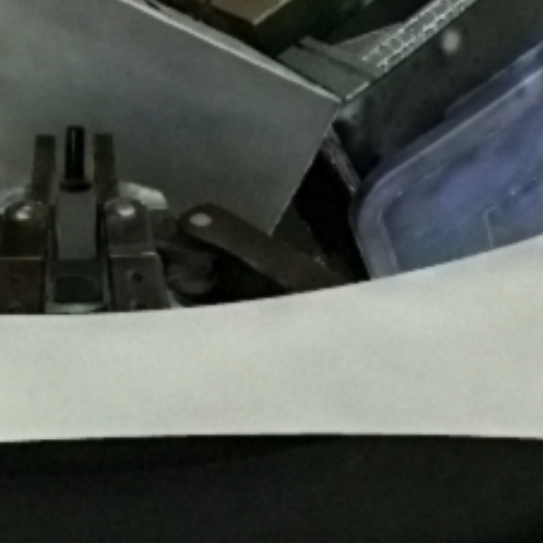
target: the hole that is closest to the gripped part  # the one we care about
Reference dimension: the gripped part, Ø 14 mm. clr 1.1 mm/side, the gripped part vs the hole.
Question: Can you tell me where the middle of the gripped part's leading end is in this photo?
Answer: (73, 191)
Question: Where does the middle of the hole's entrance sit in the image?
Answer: (72, 286)
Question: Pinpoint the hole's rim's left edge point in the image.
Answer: (47, 286)
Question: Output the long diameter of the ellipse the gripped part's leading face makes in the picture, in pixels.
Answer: 36
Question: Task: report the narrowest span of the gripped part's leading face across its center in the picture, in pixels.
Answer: 10
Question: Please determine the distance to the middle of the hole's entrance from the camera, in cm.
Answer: 22.2 cm
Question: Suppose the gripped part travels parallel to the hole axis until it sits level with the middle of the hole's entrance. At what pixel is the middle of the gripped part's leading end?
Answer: (72, 282)
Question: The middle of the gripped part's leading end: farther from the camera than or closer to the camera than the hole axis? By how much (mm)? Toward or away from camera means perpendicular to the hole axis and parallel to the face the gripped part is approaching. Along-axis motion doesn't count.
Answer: 2.9 mm farther
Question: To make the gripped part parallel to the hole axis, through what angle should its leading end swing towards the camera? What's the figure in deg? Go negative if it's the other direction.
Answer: -6
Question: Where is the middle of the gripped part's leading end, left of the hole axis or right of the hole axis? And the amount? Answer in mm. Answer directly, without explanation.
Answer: 0.0 mm
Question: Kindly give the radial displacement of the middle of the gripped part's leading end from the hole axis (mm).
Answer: 2.9
